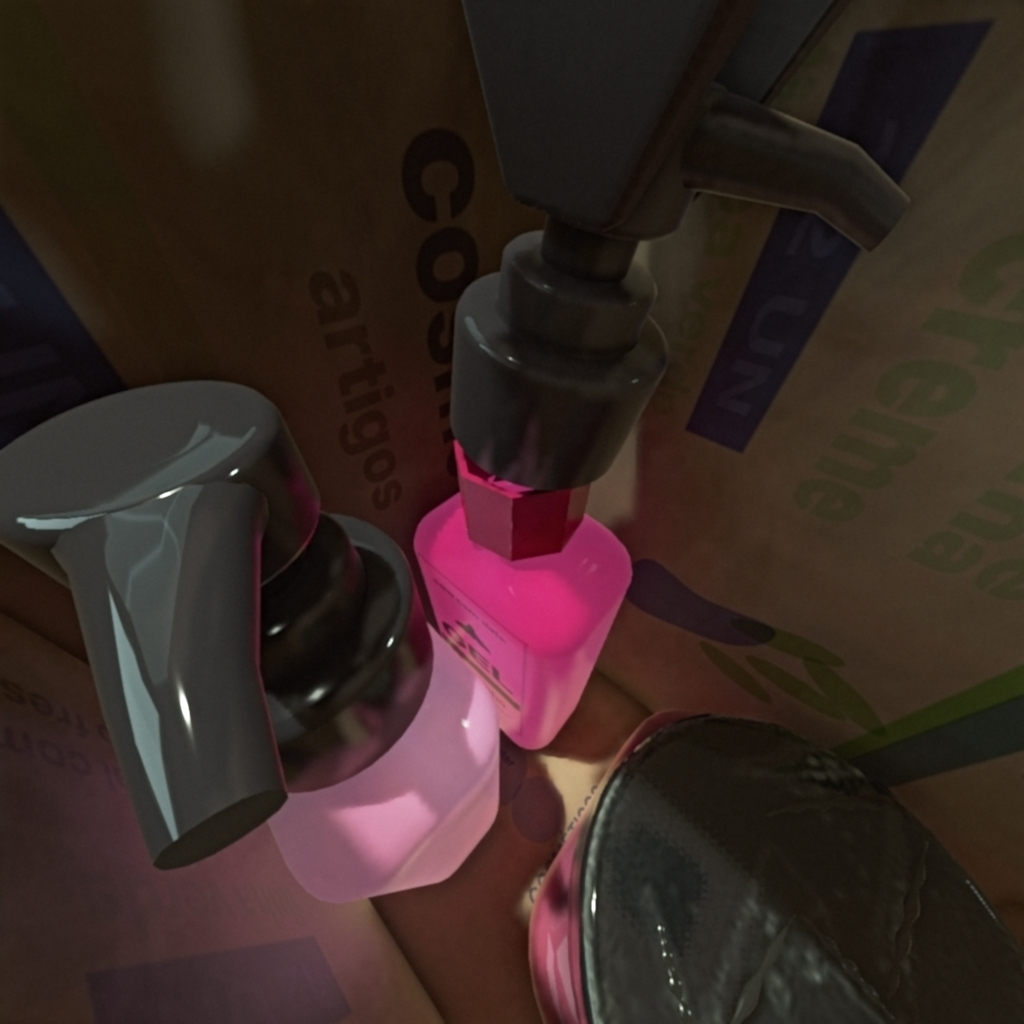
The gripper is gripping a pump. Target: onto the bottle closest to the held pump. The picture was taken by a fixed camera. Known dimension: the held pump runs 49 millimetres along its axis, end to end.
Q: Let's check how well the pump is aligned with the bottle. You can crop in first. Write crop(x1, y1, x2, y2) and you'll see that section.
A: crop(370, 110, 770, 510)
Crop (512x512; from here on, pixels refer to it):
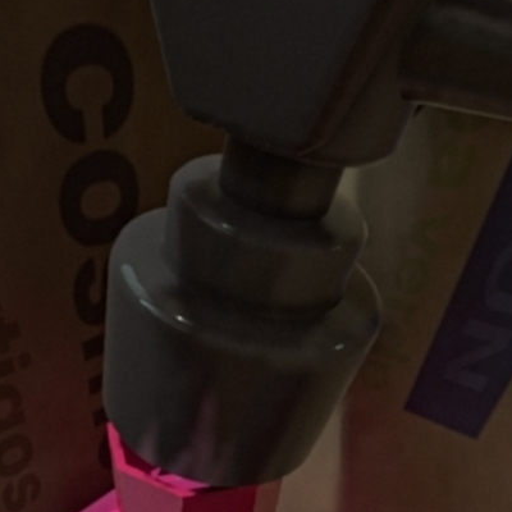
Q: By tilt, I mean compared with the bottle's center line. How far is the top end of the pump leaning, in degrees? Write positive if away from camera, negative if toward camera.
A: -7°
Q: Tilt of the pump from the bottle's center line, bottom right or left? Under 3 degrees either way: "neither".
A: Left
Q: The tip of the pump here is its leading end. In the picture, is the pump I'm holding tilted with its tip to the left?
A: Yes
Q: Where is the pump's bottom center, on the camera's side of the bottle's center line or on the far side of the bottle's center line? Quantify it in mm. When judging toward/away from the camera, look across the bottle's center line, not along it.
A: 3 mm to the far side
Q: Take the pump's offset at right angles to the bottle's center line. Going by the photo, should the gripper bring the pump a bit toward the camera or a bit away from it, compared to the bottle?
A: A bit toward the camera, 3 mm.
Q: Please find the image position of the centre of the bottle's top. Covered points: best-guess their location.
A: (197, 433)
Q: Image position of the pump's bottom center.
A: (213, 401)
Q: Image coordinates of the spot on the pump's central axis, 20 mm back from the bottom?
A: (247, 283)
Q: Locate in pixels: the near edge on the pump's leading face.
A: (207, 484)
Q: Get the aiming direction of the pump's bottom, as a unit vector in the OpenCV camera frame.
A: [-0.17, 0.58, 0.80]
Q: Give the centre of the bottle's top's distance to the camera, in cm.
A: 8.0 cm
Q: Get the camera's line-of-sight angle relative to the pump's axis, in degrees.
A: 51
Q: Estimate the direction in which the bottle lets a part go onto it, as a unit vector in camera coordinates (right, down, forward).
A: [-0.01, 0.69, 0.72]
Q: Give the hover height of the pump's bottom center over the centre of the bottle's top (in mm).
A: 4
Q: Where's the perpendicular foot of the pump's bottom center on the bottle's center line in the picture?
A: (197, 413)
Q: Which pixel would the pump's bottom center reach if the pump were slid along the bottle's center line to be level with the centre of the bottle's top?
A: (211, 421)
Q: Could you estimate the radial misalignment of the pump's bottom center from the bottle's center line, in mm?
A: 4
